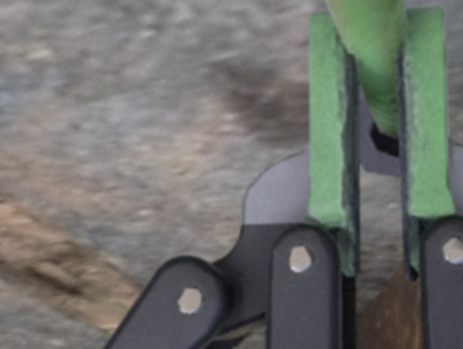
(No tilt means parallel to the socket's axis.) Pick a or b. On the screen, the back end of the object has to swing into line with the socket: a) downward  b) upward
a

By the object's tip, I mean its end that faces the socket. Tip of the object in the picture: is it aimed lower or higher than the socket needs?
lower

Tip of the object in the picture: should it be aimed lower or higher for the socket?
higher

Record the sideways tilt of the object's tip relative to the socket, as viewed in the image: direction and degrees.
Right, 5.9°

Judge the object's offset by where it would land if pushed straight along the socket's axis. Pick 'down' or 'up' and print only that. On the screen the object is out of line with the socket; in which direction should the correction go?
down

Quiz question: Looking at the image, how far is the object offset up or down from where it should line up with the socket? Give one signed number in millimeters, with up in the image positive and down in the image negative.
+3.2 mm

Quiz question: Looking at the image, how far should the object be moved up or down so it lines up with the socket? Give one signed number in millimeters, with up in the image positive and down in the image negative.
-3.2 mm
